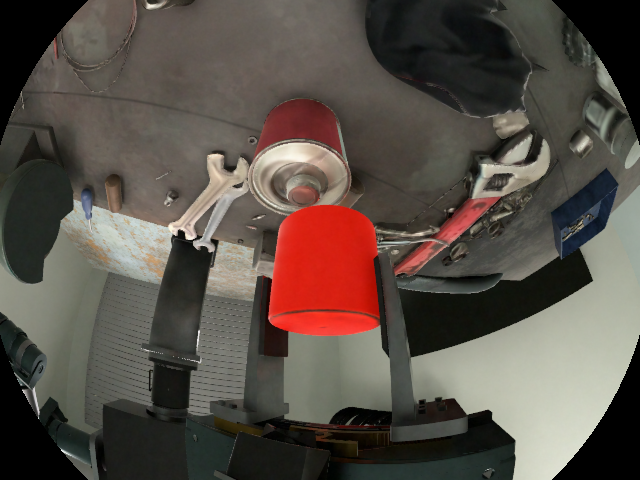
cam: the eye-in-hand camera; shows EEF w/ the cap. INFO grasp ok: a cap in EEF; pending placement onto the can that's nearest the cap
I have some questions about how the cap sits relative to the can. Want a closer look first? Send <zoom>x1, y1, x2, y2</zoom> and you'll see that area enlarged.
<zoom>240, 150, 450, 360</zoom>
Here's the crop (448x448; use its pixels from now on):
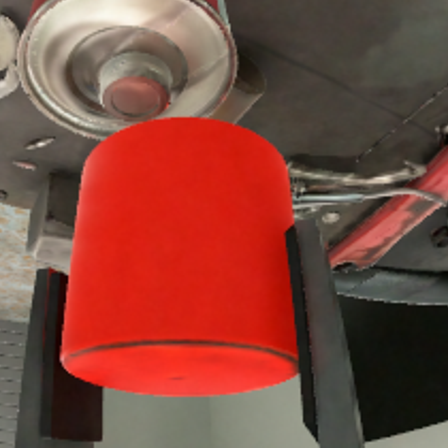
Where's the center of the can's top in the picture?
[135, 100]
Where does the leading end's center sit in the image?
[185, 187]
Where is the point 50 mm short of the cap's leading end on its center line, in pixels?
[183, 370]
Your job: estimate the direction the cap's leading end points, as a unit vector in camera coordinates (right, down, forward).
[0.02, -0.82, 0.57]
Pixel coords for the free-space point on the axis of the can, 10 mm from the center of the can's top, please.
[134, 124]
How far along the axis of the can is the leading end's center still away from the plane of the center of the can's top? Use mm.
29.9 mm
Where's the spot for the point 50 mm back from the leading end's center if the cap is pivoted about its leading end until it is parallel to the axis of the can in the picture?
[196, 370]
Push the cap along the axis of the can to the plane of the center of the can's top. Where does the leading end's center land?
[180, 108]
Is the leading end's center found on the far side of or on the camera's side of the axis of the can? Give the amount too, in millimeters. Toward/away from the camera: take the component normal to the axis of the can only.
far side, 4.2 mm
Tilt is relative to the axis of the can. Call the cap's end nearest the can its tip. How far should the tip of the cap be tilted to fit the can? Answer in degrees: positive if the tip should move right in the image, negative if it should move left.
-3°
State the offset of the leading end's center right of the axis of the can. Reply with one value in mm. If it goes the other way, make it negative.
+13.8
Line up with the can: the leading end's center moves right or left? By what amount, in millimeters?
left, 13.8 mm
